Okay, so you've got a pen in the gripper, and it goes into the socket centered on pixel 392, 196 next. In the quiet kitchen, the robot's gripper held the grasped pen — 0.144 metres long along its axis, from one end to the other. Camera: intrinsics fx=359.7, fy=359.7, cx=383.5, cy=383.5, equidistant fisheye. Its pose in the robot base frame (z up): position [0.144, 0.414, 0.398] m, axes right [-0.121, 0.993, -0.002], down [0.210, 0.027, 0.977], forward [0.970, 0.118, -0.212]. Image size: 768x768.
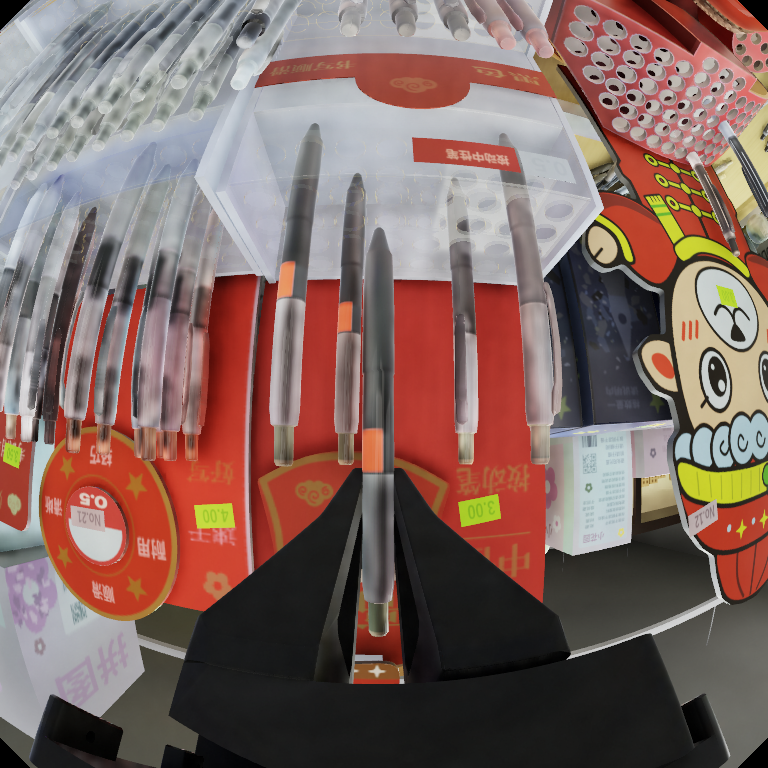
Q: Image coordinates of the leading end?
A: (379, 229)

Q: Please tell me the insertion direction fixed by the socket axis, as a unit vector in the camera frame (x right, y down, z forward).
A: [0.00, -0.98, 0.21]

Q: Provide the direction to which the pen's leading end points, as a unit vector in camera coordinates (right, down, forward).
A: [0.00, -0.97, 0.24]

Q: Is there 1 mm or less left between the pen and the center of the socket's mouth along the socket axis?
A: no

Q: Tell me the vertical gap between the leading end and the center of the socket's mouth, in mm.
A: 9.3

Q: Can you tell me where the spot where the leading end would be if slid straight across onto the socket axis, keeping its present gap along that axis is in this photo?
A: (392, 214)

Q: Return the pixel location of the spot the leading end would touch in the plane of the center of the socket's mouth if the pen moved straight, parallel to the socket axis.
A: (379, 211)

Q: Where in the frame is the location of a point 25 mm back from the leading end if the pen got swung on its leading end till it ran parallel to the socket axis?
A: (378, 284)

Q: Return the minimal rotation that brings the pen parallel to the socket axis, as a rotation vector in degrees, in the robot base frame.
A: [0, 1, 0]

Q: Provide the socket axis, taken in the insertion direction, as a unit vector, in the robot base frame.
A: [0.00, 0.00, -1.00]

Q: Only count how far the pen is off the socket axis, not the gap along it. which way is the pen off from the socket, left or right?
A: left

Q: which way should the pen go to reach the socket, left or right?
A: right

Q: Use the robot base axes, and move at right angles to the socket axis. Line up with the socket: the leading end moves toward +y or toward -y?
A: +y

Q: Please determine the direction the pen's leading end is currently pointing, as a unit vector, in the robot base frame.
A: [0.02, 0.00, -1.00]

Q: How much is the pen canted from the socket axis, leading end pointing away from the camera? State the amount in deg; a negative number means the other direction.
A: 1.4

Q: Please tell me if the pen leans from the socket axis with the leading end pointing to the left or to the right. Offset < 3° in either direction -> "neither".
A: neither

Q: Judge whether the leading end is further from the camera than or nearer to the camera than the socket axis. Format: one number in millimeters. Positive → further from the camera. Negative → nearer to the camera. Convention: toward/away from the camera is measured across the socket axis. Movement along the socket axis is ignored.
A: 9.1

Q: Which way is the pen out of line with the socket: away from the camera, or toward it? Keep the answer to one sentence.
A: It is out of line away from the camera.
